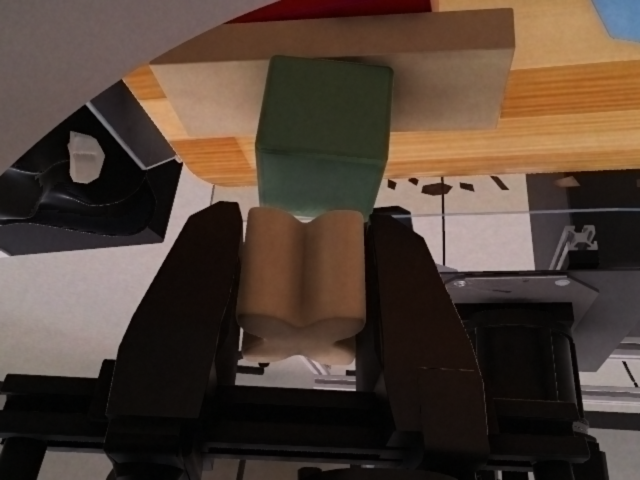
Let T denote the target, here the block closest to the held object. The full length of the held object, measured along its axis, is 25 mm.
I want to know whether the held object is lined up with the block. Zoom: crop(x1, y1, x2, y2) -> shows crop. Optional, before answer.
crop(170, 100, 460, 390)
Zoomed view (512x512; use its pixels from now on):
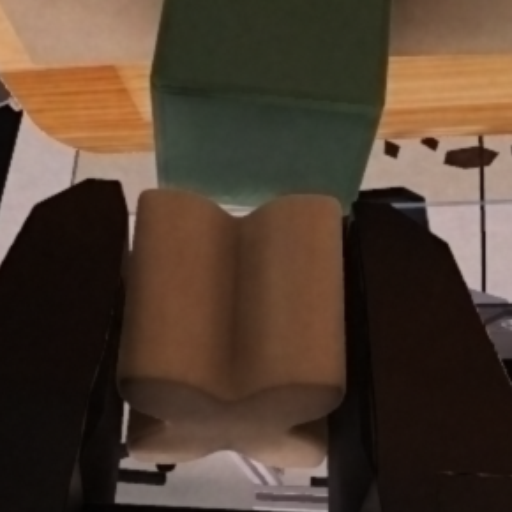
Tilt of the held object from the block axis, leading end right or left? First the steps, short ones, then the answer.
Leading end at [237, 245]
20 mm back along its center line: [230, 387]
If it were straight, that would be at [219, 395]
The difference has a component of 9.8 px right
At about 8.52 px/mm, that's 9.8 / 8.52 = 1.2 mm
Its back end leans asin(1.2 / 20) = 3° that way, so its leading end points left
Final answer: left
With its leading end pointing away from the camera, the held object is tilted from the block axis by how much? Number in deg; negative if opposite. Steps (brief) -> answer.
If it were straight, the held object would be seen about 63° from end-on
It's seen about 56° from end-on
Its back end leans 63 - 56 = 7° closer to the camera, so its leading end points farther from the camera
Final answer: 7
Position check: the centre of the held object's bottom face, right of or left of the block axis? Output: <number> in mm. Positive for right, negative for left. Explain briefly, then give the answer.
Leading end at [237, 245], block at [258, 161]
Gap along the axis ≈ 13.2 mm
Pushed straight on, it lands at [247, 158]
Its miss has a component of 11.8 px left
Scale that way ≈ 7.44 px/mm
Offset = 11.8 / 7.44 = 1.6 mm
Final answer: -1.6
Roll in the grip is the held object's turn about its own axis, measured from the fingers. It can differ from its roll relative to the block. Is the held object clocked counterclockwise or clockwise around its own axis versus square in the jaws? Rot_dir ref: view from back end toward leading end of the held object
counterclockwise
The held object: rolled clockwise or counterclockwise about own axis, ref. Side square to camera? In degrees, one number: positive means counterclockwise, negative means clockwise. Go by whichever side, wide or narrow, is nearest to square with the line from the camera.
0
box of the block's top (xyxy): [147, 84, 383, 223]
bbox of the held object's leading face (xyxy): [136, 180, 344, 300]
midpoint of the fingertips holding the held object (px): [236, 250]
